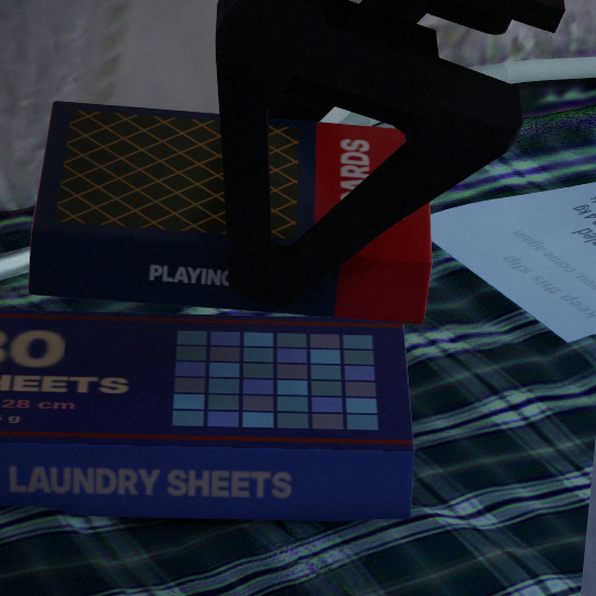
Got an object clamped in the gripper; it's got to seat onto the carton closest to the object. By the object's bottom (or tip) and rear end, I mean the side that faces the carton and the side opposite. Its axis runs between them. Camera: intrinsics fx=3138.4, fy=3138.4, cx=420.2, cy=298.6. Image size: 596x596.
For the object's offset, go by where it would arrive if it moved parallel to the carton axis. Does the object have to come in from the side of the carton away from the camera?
Yes

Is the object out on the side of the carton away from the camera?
Yes

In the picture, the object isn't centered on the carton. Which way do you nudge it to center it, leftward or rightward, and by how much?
Leftward, 14.8 mm

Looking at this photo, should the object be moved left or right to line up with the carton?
It should be moved left.

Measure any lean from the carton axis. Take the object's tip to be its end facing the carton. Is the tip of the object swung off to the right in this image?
No.

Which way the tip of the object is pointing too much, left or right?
It points too much to the left.

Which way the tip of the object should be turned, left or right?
It should be turned to the right.

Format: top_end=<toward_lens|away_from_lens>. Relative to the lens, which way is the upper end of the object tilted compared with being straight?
top_end=toward_lens
